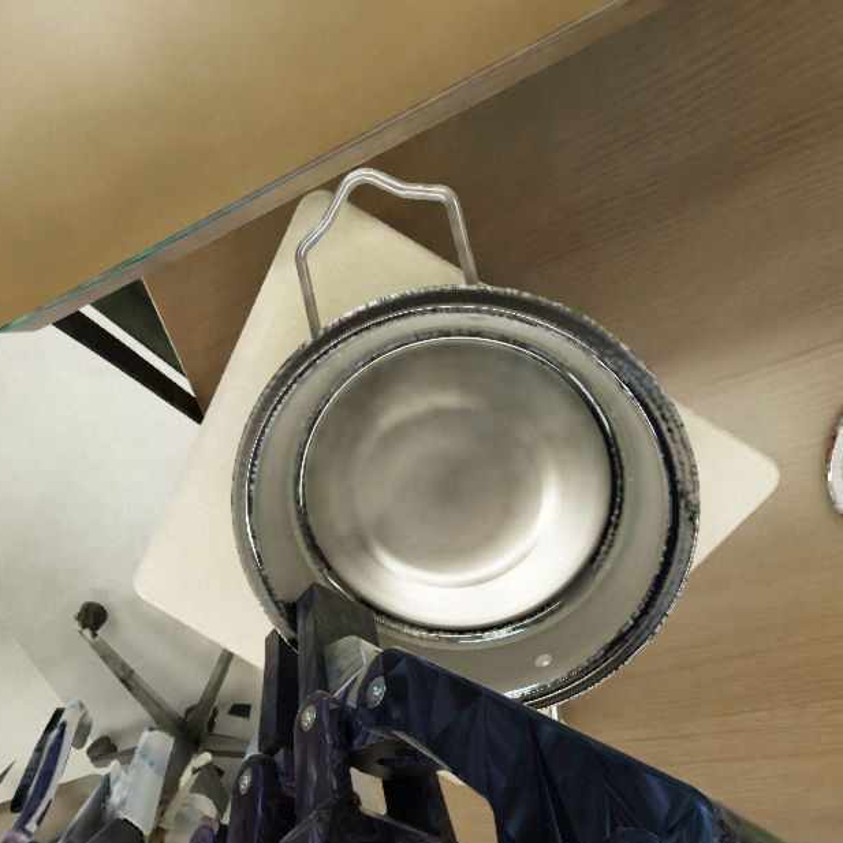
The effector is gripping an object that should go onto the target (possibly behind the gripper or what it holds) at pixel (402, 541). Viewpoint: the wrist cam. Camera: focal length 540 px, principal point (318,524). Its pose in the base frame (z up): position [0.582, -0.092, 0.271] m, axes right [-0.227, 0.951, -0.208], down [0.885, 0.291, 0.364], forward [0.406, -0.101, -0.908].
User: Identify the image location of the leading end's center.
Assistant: (446,495)

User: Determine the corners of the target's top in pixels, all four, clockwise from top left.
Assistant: (308,176), (796,470), (466,793), (125,591)

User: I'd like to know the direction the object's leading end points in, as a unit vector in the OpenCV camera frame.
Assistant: [0.28, -0.30, 0.91]

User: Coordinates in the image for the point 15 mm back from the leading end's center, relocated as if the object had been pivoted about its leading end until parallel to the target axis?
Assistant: (446,515)

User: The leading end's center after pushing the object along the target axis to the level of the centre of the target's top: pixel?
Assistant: (445,476)

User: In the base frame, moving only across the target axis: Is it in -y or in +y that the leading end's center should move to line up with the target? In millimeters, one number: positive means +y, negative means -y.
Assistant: -6.1

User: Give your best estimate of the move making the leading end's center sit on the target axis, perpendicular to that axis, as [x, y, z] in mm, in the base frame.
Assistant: [24.6, -6.1, 0.0]

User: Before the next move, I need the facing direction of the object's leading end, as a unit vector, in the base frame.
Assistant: [0.04, 0.09, -1.00]

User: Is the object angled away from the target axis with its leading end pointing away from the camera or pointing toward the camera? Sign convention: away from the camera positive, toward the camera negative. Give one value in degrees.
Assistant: 3

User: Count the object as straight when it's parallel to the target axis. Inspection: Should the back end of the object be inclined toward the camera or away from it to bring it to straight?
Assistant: The back end should be inclined 3° away from the camera.

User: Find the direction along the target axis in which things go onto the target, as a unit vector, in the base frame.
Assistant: [0.00, 0.00, -1.00]

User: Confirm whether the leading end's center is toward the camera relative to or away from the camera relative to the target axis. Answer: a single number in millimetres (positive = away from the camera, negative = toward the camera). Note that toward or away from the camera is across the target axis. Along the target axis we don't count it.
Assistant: -22.7

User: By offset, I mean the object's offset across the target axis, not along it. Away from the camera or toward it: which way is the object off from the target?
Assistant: toward

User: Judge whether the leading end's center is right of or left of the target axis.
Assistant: Right

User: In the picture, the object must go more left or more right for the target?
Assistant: More left

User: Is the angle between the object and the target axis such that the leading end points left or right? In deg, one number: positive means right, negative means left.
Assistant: 4

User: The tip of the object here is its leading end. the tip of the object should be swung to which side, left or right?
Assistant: left
